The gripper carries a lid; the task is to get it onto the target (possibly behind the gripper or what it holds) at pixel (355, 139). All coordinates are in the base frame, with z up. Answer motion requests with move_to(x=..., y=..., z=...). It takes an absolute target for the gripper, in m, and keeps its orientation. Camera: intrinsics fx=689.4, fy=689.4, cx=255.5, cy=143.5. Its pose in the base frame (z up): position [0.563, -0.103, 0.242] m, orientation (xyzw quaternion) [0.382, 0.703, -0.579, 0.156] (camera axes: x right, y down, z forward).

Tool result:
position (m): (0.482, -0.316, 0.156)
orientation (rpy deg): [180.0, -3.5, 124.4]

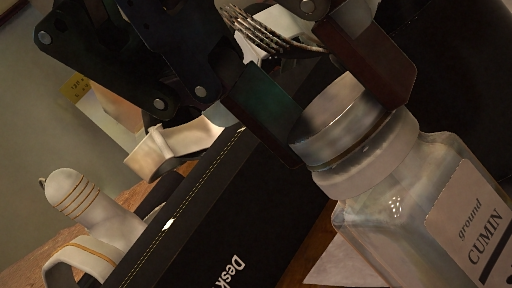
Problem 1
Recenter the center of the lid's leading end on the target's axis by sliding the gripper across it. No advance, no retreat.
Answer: move_to(x=0.486, y=-0.314, z=0.156)
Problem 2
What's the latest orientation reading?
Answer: [180.0, -3.5, 124.4]
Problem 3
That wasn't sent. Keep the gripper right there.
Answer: move_to(x=0.482, y=-0.316, z=0.156)
